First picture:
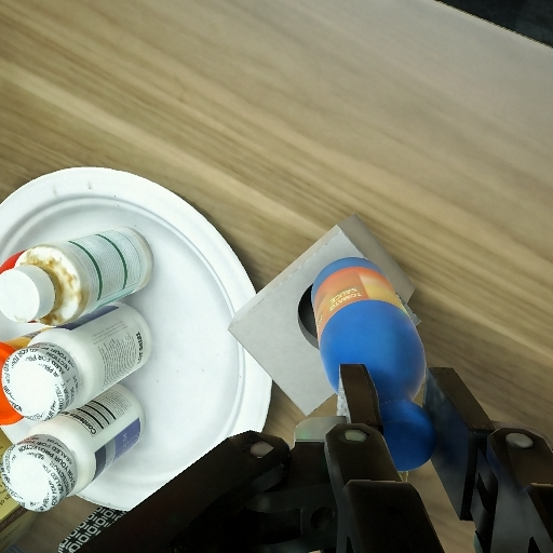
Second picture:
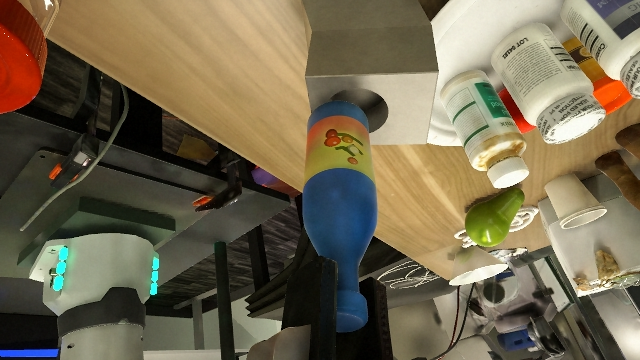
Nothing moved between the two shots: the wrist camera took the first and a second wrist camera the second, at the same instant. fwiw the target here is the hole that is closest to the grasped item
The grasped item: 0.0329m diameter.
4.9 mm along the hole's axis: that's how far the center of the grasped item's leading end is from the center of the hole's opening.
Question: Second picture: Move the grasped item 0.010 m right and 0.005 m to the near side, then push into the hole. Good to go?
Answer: Not yet. Swing the grasped item's tail end 4° left and 9° to the far side, pivoting on its leading end. Then make that move, and guide it straight in.
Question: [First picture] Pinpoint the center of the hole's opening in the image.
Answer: (338, 315)
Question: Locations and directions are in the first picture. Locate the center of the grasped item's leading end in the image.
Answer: (351, 294)
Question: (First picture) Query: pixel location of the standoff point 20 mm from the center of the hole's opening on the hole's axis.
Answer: (341, 325)
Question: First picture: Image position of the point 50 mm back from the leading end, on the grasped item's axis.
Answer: (368, 345)
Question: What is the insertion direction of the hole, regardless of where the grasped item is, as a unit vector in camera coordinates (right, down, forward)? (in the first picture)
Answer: [0.04, -0.14, 0.99]
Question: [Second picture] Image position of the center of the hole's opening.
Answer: (356, 113)
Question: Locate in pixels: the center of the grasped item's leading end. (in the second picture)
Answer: (337, 125)
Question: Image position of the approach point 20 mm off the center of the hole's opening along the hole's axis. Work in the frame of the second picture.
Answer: (355, 141)
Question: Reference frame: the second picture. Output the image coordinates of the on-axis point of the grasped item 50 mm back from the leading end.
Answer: (339, 193)
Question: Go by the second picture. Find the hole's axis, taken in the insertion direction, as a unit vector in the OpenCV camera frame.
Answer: [0.08, -0.81, 0.59]
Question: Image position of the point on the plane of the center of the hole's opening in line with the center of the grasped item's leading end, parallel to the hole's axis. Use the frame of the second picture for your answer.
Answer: (338, 118)
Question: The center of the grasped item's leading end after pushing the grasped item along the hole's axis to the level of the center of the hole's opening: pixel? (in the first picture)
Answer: (350, 292)
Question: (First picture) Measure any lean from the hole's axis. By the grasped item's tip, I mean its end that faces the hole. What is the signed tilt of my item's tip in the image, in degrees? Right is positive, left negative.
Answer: -2°
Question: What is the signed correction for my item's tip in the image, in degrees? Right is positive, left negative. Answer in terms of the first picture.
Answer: 2°
